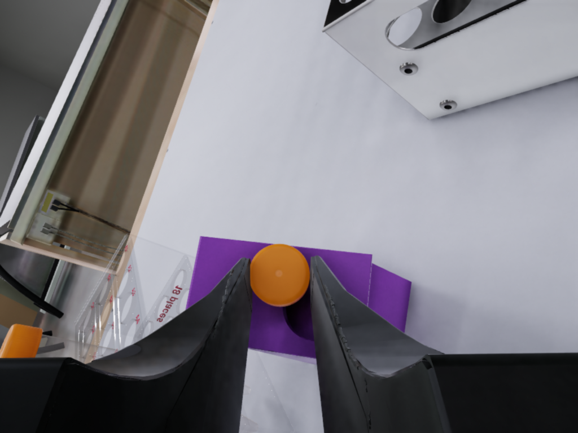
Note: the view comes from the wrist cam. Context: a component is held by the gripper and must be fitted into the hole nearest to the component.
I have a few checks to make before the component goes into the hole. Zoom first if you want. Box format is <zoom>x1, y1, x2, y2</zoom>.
<zoom>160, 180, 400, 420</zoom>
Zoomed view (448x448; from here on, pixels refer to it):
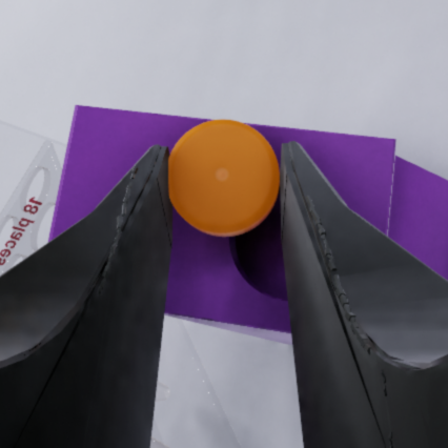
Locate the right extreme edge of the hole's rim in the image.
(352, 235)
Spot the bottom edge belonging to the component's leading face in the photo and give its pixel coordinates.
(224, 236)
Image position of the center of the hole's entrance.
(290, 236)
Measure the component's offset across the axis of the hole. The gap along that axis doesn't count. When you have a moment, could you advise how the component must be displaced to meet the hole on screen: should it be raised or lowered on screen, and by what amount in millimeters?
Lowered, 10.4 mm
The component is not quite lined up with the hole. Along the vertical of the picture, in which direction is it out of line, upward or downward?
Upward
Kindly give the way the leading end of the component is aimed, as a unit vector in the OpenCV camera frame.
[0.03, 0.25, 0.97]
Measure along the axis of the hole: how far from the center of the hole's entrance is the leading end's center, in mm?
Can't tell exactly when looking along the axis: roughly 0 to 10 mm. A look from the side would help.
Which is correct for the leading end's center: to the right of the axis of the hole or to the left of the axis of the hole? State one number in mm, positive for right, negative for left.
-12.1
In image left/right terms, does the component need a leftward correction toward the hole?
No
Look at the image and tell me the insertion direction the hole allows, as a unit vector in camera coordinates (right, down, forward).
[0.18, 0.27, 0.95]
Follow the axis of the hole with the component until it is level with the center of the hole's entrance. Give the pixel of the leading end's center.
(228, 183)
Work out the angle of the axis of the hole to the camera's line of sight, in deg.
8 deg
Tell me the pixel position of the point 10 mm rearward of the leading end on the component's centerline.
(222, 175)
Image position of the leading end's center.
(225, 181)
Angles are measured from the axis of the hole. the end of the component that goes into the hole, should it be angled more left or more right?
right
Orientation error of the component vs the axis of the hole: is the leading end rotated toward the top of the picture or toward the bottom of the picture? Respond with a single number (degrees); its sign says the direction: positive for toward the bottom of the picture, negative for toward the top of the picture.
-1
